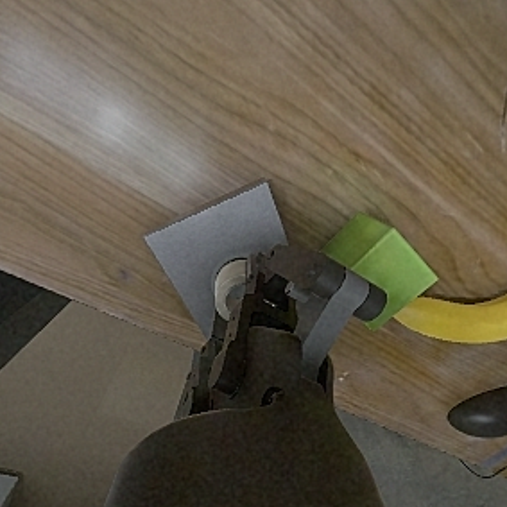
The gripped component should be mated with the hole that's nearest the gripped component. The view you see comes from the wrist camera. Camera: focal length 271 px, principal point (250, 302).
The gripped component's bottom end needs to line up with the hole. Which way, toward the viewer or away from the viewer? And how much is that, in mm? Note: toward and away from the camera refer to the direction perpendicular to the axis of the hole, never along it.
away, 1.9 mm

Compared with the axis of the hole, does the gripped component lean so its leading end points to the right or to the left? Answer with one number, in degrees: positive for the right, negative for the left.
0

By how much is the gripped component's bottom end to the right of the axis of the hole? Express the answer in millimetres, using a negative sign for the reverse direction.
0.0
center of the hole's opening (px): (242, 283)
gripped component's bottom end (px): (242, 284)
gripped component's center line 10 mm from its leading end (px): (243, 291)
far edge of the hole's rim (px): (245, 306)
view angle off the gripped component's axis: 30°
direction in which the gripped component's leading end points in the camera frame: [-0.09, -0.56, 0.82]

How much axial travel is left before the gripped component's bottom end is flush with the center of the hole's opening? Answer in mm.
Hard to tell at this size: about 0 to 12 mm. A closer look would help.
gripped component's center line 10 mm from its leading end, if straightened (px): (243, 290)
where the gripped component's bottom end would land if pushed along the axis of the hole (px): (242, 280)
